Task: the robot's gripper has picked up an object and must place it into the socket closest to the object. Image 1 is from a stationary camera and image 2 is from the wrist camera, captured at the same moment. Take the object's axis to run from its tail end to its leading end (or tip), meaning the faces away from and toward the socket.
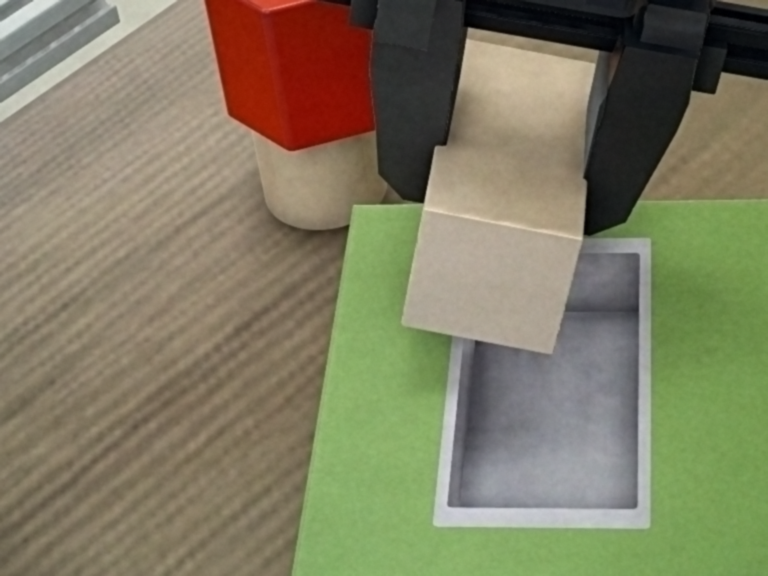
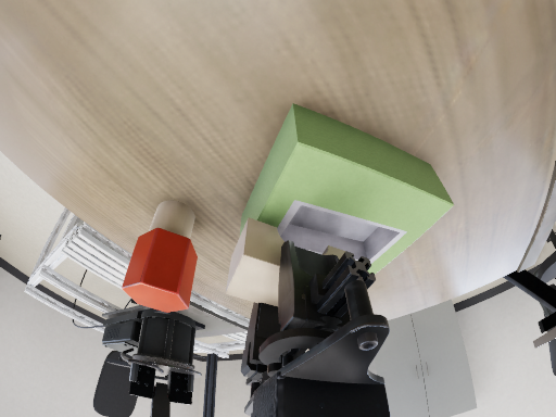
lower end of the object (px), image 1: (490, 245)
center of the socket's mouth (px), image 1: (548, 372)
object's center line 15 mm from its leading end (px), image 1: (503, 185)
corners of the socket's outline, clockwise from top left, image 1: (471, 254), (639, 252), (637, 509), (446, 507)
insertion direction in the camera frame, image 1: [0.11, 0.72, 0.69]
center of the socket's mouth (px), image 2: (340, 238)
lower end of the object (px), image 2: (292, 254)
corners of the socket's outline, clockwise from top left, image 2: (301, 205), (400, 232), (367, 261), (276, 242)
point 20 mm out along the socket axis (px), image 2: (345, 267)
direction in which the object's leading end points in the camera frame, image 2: [0.01, -0.53, 0.85]
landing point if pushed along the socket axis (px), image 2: (291, 241)
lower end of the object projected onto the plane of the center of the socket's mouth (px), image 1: (493, 279)

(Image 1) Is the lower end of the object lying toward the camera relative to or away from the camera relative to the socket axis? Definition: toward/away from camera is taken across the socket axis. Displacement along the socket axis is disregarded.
away

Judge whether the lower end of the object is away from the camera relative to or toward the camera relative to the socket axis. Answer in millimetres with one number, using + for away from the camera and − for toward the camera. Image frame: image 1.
+28

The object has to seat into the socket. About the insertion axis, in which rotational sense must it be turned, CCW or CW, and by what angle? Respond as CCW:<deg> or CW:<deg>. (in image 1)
CCW:1.6

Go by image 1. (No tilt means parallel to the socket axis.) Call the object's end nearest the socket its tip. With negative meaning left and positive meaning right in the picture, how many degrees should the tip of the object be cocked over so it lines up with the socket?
14.4°

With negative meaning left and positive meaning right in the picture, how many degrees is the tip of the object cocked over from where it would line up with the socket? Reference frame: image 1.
-14.4°

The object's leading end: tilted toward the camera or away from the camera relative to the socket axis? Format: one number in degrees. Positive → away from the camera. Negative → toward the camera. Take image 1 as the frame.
-5.3

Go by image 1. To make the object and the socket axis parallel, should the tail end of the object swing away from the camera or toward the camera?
toward
